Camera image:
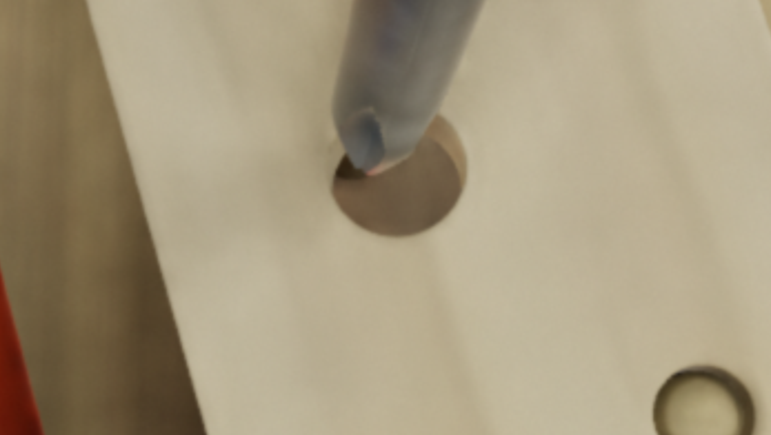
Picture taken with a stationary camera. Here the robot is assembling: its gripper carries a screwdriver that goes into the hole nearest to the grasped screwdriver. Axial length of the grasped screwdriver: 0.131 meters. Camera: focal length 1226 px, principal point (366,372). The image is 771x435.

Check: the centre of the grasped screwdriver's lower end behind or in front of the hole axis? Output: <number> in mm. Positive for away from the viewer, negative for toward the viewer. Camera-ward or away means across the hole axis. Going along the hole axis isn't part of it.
0.6

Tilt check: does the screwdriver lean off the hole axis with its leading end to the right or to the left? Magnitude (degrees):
9° left

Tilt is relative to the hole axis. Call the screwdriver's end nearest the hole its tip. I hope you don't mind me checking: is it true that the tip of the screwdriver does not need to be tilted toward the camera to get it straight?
Yes

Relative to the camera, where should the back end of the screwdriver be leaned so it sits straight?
Toward the camera

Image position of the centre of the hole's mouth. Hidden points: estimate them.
(396,167)

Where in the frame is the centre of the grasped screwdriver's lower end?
(369,156)

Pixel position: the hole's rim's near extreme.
(399,235)

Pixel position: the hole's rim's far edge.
(393,100)

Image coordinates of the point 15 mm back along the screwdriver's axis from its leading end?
(389,91)

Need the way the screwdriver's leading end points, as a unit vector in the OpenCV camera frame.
[-0.12, 0.23, 0.97]

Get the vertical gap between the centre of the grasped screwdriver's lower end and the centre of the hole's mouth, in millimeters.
2.5

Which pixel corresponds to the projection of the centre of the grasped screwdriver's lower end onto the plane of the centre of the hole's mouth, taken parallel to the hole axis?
(370,163)
